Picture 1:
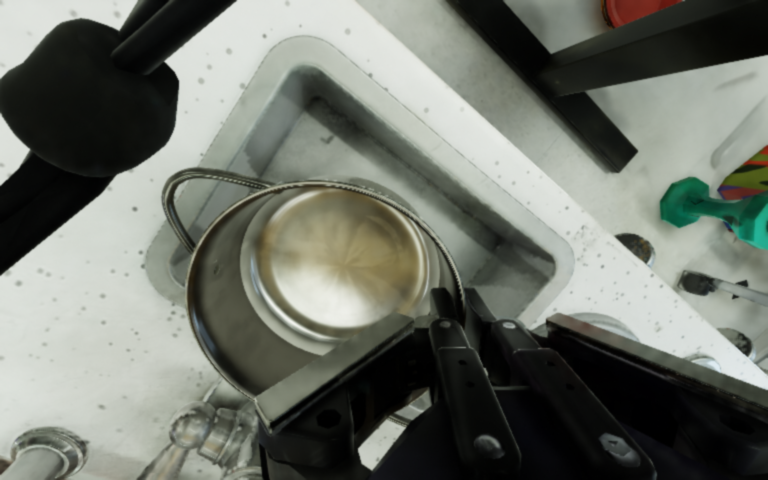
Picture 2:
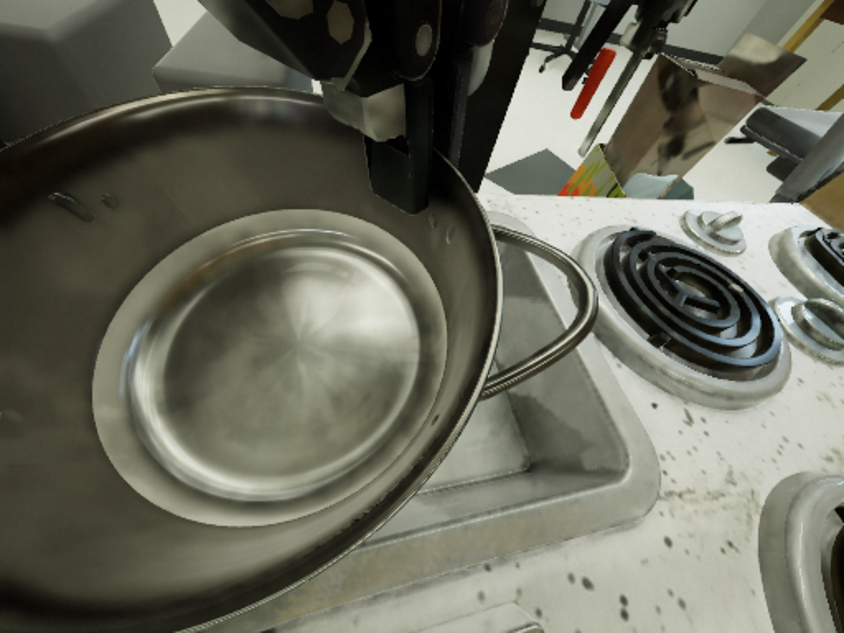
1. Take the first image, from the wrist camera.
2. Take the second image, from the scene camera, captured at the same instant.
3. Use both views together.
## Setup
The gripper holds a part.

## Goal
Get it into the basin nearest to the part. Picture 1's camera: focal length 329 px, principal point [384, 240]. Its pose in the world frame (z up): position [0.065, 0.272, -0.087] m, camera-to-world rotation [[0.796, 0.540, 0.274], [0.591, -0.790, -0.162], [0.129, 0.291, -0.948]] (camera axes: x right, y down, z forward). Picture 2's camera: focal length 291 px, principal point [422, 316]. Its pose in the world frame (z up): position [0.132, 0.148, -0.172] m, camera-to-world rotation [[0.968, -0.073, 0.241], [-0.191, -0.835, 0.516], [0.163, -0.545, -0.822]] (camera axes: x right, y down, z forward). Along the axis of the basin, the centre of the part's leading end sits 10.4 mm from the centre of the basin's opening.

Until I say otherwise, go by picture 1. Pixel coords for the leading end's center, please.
[343, 265]

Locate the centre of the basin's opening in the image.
[378, 269]

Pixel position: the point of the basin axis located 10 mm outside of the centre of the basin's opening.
[379, 275]

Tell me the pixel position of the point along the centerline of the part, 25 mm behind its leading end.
[337, 283]

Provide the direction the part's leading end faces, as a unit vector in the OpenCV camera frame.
[0.02, -0.34, 0.94]

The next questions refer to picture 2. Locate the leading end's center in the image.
[298, 345]

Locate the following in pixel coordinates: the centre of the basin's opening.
[357, 336]

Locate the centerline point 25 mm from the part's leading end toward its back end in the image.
[277, 319]

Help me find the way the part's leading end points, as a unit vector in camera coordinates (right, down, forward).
[-0.10, 0.43, 0.90]

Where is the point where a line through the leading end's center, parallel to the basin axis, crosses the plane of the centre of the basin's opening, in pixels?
[302, 356]

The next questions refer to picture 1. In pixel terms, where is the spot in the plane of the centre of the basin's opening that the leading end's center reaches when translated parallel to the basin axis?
[342, 259]

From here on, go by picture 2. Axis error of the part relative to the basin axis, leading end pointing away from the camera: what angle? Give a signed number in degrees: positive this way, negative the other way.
6

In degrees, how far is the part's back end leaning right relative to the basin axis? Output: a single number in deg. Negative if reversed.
-6

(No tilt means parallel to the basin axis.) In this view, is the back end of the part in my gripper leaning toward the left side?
Yes

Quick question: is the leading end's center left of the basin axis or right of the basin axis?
Left

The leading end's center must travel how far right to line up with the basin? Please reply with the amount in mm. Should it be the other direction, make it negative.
25

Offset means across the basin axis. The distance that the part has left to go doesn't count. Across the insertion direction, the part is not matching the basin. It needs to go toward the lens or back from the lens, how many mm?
Back from the lens, 4 mm.

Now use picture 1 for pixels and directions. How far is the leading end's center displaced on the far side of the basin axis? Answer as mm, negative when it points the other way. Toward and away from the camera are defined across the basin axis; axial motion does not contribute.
-11

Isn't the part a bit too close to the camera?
Yes

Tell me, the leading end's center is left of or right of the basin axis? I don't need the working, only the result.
Left

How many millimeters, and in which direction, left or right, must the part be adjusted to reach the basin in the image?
22 mm, right
